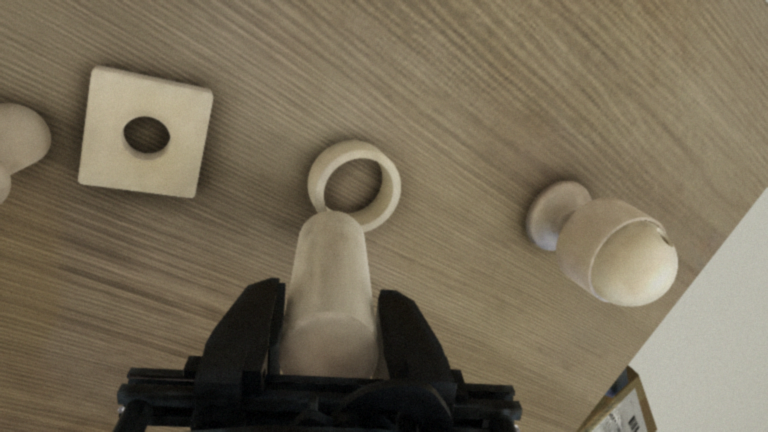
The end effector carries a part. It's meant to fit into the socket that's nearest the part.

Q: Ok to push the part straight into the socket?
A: No. Swing the part's tail end 14.6 degrees to the right and 5.2 degrees toward the bottom of the picture, pivoting on its leading end. Move the part 15.7 mm to the right and 17.6 mm toward the top of the picture. Then guide it straight in.
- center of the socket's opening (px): (359, 193)
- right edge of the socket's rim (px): (393, 188)
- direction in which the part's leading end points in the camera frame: [-0.08, -0.33, 0.94]
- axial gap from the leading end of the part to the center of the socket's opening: 8.5 mm
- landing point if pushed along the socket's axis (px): (327, 233)
